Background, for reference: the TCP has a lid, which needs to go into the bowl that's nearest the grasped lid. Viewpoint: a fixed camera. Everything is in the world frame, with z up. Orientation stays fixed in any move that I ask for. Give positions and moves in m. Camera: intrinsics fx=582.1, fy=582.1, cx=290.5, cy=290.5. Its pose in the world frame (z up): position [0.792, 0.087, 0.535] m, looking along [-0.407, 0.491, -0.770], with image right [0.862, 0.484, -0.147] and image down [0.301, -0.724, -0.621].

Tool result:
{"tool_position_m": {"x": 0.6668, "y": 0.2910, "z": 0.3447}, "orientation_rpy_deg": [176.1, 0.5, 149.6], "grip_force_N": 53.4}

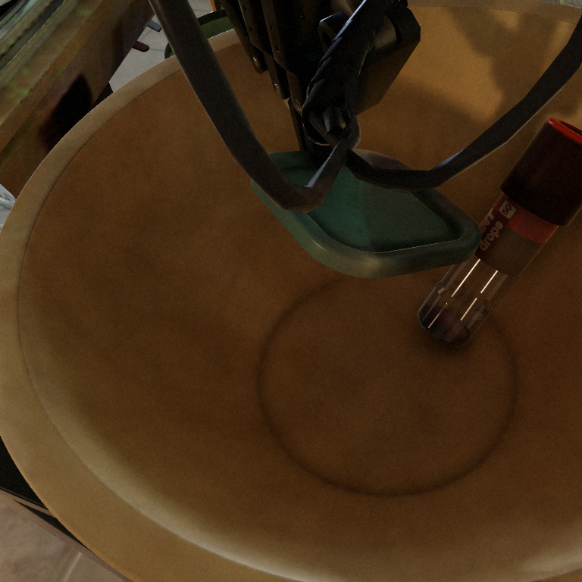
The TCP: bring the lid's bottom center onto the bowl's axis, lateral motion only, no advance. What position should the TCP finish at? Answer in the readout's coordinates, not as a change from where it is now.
{"x": 0.6847, "y": 0.2707, "z": 0.3447}

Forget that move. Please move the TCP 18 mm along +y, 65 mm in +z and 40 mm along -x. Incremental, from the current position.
{"x": -0.0400, "y": 0.0180, "z": 0.0650}
